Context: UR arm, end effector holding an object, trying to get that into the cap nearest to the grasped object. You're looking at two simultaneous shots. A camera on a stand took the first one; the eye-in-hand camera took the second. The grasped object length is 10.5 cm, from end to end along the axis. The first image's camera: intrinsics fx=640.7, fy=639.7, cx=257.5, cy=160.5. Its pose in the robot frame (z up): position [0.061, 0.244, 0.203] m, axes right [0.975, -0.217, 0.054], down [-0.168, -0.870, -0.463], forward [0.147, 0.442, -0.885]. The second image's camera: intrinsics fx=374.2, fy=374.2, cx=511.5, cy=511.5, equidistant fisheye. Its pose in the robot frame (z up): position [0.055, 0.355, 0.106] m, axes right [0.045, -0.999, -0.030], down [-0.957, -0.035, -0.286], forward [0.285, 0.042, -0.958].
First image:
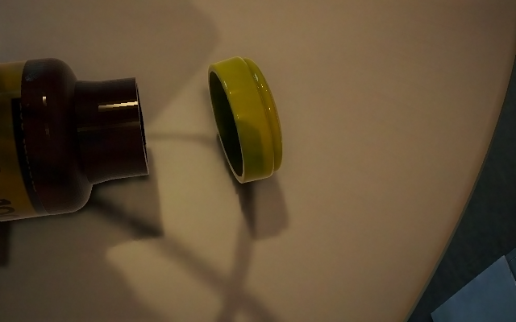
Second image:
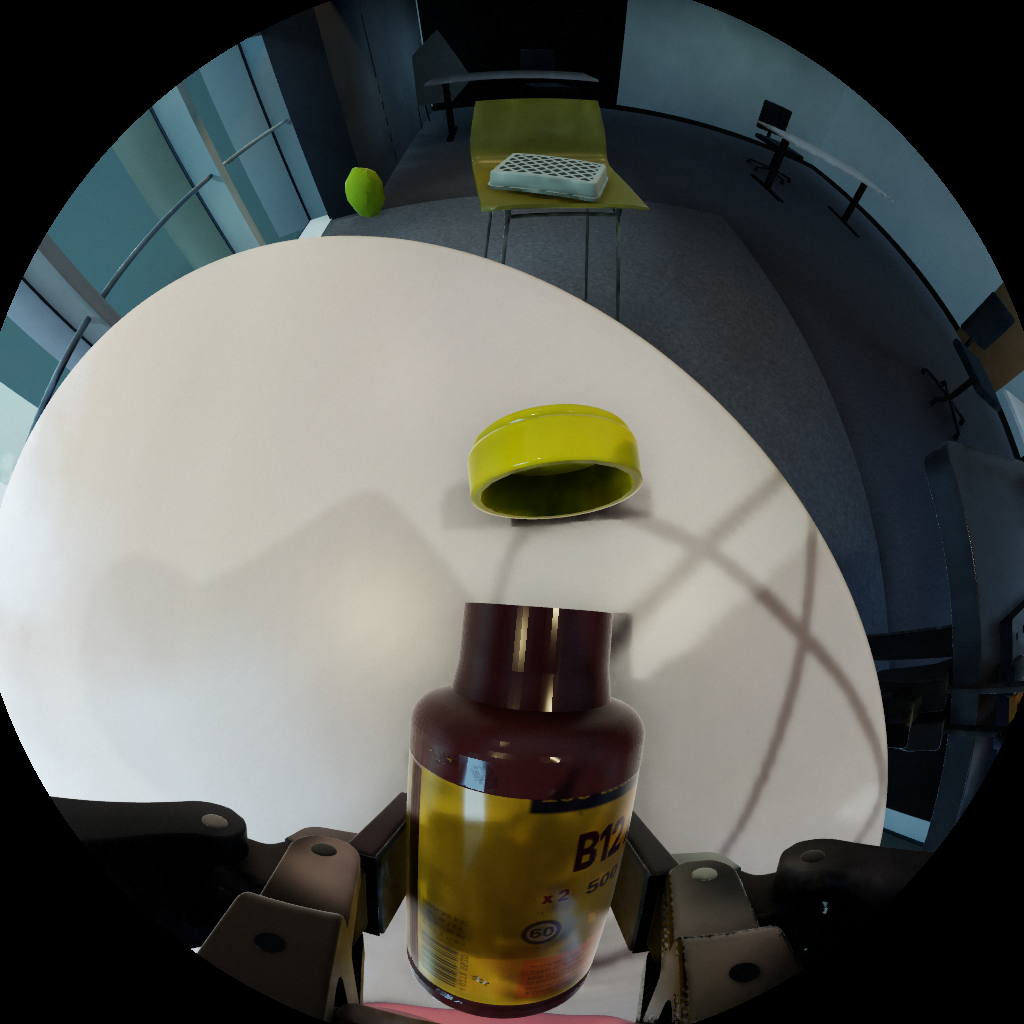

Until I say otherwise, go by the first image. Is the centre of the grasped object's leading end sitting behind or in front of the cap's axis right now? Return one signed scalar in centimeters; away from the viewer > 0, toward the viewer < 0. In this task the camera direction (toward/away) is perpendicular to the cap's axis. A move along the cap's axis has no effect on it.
+0.22
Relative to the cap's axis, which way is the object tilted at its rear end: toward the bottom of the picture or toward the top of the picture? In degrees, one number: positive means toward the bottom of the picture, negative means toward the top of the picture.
-8
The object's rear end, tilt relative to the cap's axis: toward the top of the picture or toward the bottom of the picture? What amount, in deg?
up, 8°
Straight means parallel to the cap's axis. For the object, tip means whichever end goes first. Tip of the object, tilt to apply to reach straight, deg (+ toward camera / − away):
-4°
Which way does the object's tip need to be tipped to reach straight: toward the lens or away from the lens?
Away from the lens, by 4°.
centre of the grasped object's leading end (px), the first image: [142, 125]
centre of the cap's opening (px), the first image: [225, 124]
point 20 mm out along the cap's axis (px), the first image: [165, 140]
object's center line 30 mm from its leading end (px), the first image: [45, 137]
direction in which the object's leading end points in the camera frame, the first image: [0.98, -0.13, 0.13]
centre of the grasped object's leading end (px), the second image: [538, 610]
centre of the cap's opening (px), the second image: [557, 495]
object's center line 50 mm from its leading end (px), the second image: [517, 822]
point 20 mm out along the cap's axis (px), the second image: [566, 582]
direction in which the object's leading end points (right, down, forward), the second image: [0.09, -0.95, 0.29]
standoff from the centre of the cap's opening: 2.56 cm
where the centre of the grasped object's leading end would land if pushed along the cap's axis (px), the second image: [528, 495]
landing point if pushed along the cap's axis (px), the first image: [219, 105]
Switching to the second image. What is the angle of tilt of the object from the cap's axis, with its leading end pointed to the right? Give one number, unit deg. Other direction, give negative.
+9
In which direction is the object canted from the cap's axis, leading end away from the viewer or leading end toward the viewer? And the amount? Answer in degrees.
away, 1°
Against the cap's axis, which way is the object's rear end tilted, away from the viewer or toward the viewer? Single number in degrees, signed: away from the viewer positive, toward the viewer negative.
-1
